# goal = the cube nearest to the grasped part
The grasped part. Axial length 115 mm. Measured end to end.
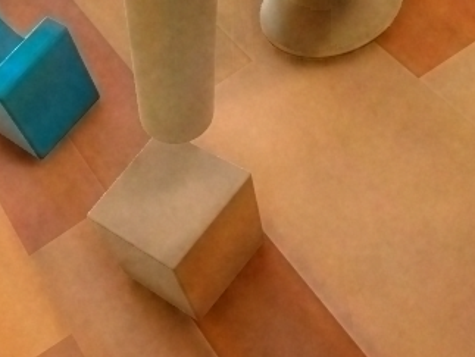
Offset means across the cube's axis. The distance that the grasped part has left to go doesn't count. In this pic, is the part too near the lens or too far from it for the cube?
Too far
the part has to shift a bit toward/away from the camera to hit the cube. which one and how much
toward, 3.8 mm
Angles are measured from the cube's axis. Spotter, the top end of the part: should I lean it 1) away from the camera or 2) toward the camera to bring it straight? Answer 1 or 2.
1
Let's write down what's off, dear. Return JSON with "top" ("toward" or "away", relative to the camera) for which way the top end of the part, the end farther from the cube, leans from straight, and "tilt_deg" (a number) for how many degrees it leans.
{"top": "toward", "tilt_deg": 7}
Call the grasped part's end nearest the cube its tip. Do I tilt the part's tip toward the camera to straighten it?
Yes.
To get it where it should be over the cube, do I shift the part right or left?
left
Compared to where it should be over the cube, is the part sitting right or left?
right
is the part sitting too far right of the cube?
yes
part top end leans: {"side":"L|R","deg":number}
{"side":"R","deg":9}
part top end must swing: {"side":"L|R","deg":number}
{"side":"L","deg":9}
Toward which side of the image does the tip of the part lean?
Left
